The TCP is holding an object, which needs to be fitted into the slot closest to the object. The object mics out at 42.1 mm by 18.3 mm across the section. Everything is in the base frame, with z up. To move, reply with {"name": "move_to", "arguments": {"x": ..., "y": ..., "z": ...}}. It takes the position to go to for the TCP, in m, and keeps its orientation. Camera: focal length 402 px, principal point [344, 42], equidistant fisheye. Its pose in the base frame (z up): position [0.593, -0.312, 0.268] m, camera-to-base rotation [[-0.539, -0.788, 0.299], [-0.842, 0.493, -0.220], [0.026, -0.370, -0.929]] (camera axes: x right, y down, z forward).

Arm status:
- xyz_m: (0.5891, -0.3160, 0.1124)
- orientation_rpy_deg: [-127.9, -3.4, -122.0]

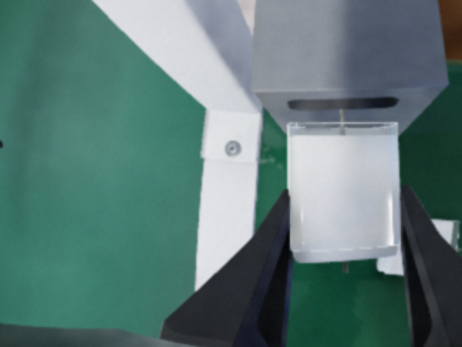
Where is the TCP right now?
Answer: (0.5891, -0.3160, 0.1124)
